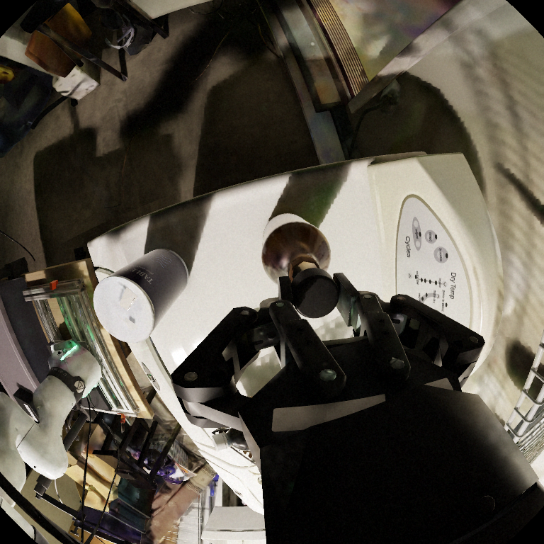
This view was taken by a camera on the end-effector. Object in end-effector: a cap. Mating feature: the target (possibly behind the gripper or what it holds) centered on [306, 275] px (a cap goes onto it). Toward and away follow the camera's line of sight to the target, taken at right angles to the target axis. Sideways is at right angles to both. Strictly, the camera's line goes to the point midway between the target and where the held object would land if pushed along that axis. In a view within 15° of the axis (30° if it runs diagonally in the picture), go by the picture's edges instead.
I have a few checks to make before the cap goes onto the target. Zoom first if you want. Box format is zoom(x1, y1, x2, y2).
zoom(270, 230, 370, 330)
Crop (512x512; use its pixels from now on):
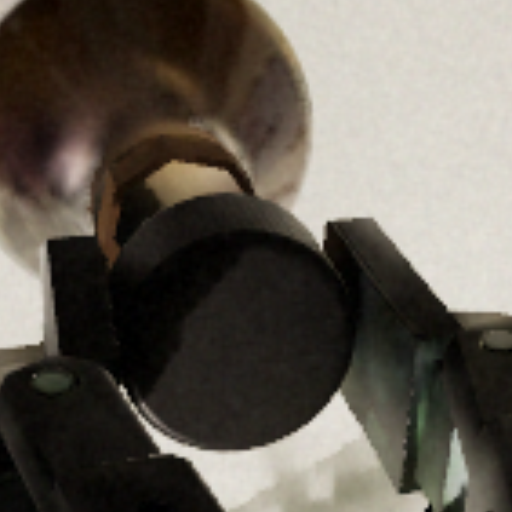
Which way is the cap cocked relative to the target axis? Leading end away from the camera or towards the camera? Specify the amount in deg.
Towards, 1 deg
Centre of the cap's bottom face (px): (218, 301)
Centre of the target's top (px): (185, 232)
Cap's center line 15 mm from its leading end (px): (240, 349)
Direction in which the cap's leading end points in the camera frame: [-0.03, -0.33, 0.94]
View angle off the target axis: 21 deg
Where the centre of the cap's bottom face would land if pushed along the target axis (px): (192, 246)
